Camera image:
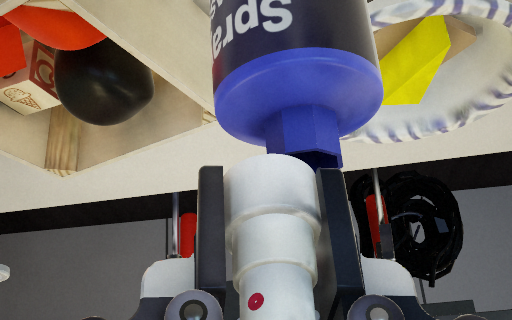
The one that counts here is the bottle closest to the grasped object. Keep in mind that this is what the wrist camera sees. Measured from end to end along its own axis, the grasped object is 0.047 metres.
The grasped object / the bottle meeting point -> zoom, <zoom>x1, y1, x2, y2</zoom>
<zoom>120, 60, 380, 320</zoom>
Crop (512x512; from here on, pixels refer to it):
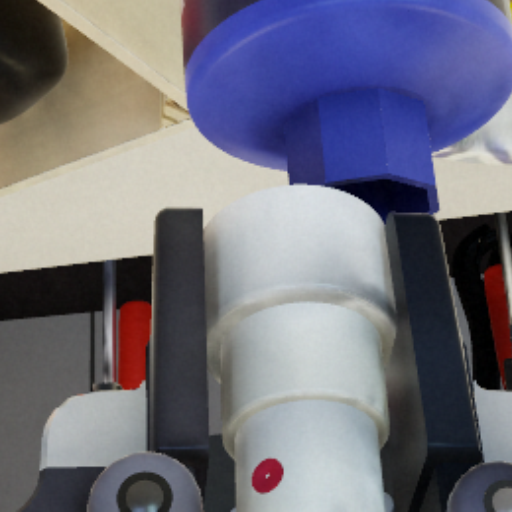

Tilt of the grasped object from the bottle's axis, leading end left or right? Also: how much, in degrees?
Left, 1°

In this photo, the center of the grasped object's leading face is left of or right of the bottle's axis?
Left

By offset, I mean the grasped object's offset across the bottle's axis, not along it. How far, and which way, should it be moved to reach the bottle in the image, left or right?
11.1 mm right

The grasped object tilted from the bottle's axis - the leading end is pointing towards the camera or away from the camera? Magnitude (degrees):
Away, 16°

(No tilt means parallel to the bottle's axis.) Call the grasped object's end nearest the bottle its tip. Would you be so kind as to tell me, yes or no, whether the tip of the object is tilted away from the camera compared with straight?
Yes
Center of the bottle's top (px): [366, 209]
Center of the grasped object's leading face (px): [292, 248]
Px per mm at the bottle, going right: 6.9
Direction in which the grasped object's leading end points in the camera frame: [-0.05, -0.74, 0.68]
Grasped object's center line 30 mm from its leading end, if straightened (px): [310, 457]
